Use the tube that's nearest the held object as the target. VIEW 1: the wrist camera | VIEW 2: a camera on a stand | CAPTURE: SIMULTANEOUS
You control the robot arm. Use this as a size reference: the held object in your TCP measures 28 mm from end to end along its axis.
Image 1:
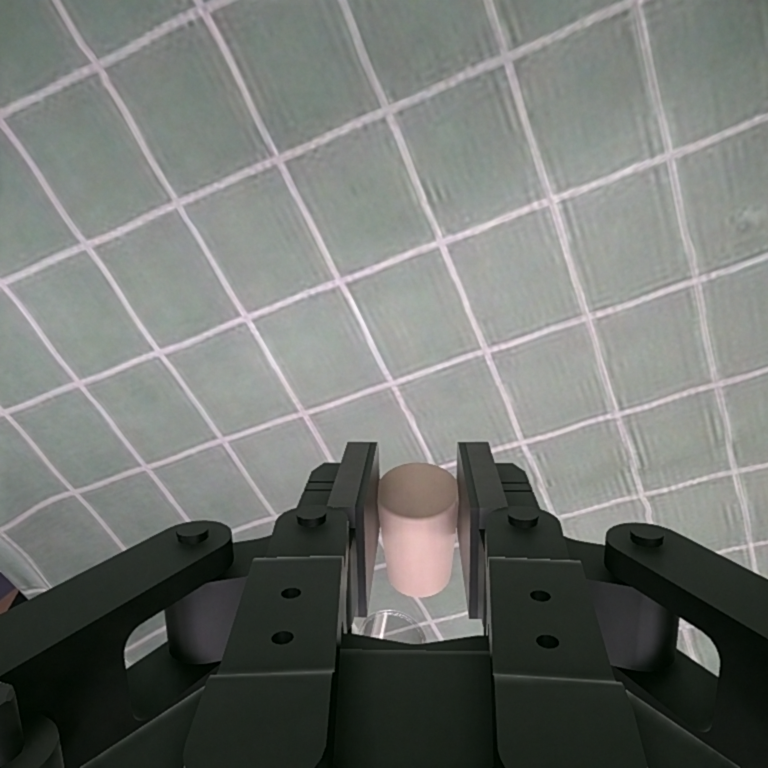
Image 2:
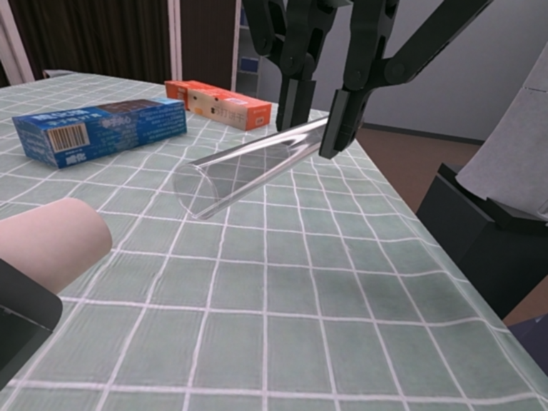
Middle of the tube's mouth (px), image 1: (392, 639)
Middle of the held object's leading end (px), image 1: (419, 573)
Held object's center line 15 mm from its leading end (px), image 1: (418, 529)
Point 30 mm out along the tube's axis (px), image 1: (411, 565)
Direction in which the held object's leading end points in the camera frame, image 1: [0.04, 0.82, 0.57]
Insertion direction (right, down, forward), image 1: [-0.15, 0.81, 0.56]
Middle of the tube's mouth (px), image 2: (192, 193)
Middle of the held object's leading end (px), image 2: (86, 226)
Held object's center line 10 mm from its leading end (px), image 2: (40, 252)
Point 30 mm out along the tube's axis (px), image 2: (98, 237)
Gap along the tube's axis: 31.2 mm
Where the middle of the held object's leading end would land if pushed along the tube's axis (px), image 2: (189, 183)
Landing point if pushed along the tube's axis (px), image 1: (398, 649)
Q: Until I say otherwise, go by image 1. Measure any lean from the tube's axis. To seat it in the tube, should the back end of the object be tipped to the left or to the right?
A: right
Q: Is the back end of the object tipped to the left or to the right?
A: left
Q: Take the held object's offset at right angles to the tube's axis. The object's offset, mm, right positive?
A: 2.2 mm
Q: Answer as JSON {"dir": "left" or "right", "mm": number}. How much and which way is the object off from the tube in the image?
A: {"dir": "right", "mm": 2.2}
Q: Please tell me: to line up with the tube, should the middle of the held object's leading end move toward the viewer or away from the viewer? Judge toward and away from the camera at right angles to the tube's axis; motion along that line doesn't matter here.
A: Away
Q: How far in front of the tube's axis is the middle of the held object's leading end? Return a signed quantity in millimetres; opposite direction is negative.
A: 2.6
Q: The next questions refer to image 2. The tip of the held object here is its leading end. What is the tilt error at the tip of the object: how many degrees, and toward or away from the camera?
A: 8.9° away from the camera
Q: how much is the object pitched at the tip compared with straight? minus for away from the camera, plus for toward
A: -8.9°
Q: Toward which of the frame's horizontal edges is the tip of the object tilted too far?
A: Toward the top edge
